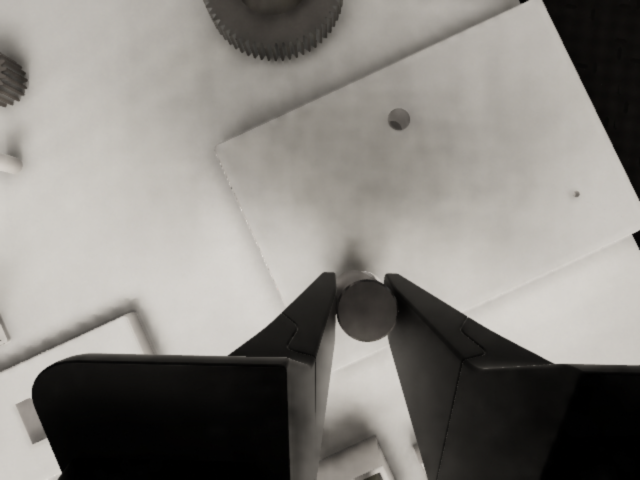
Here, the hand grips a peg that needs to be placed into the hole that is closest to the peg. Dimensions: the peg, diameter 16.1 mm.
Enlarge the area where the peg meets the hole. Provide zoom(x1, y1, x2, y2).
zoom(280, 230, 400, 350)
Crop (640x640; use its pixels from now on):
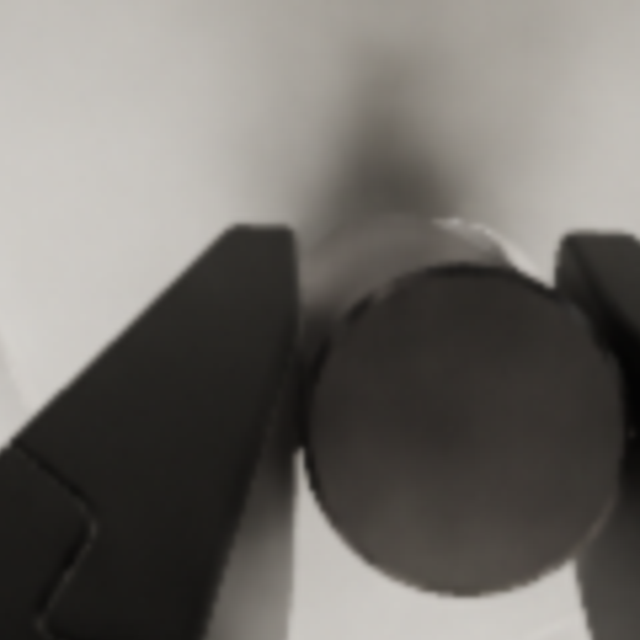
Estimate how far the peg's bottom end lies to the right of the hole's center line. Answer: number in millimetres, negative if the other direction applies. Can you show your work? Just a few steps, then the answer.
Leading end at (390, 319), hole at (442, 330)
Gap along the axis ≈ 2.6 mm
Pushed straight in, it lands at (387, 315)
Its miss has a component of 54.6 px to the left
Scale that way ≈ 13.03 px/mm
Offset = 54.6 / 13.03 = 4.2 mm
=> -4.2
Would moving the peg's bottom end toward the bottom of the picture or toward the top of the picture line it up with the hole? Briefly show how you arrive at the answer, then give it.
Leading end at (390, 319), hole at (442, 330)
Gap along the axis ≈ 2.6 mm
Pushed straight in, it lands at (387, 315)
Its miss has a component of 15.3 px toward the top of the picture
Scale that way ≈ 13.05 px/mm
Offset = 15.3 / 13.05 = 1.2 mm
=> down
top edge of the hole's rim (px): (442, 220)
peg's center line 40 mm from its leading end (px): (446, 401)
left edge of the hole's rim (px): (332, 330)
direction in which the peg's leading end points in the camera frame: [0.02, 0.04, 1.00]
